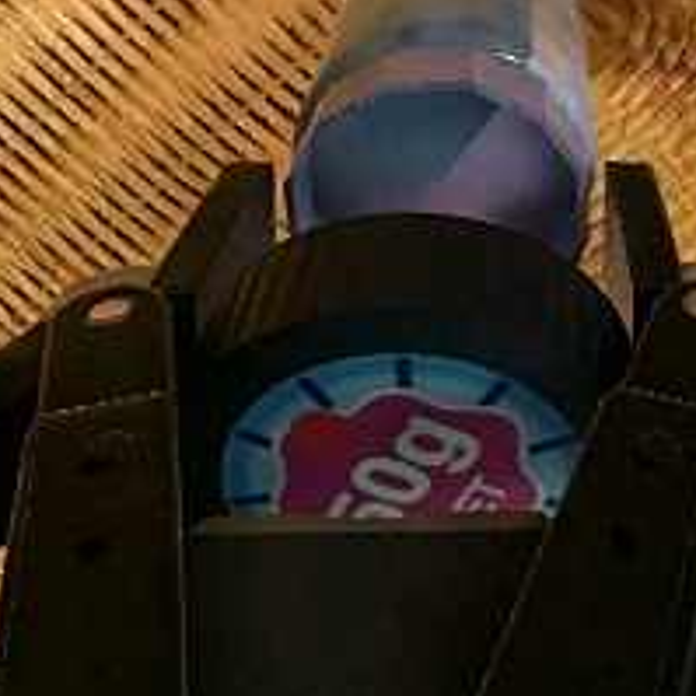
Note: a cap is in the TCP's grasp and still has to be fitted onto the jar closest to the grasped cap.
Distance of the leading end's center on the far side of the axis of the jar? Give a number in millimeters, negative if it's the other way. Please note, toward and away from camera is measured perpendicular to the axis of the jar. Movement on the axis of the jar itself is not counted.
+0.5
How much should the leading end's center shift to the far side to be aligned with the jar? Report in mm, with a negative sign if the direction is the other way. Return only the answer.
-0.5
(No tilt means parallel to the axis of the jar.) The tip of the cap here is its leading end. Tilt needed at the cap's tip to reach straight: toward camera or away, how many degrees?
Away, 4.6°
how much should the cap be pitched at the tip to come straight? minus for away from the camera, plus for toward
-4.6°
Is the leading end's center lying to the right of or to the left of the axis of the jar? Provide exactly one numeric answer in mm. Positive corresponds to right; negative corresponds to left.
+0.4
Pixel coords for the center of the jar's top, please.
(438, 215)
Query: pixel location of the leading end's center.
(418, 378)
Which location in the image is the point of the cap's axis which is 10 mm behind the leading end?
(409, 456)
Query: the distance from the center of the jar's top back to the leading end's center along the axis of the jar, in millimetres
29.6 mm
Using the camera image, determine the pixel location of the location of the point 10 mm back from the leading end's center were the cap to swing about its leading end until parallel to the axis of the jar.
(408, 451)
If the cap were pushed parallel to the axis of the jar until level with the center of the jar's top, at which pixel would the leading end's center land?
(440, 218)
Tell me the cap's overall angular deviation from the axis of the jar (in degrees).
4.7°
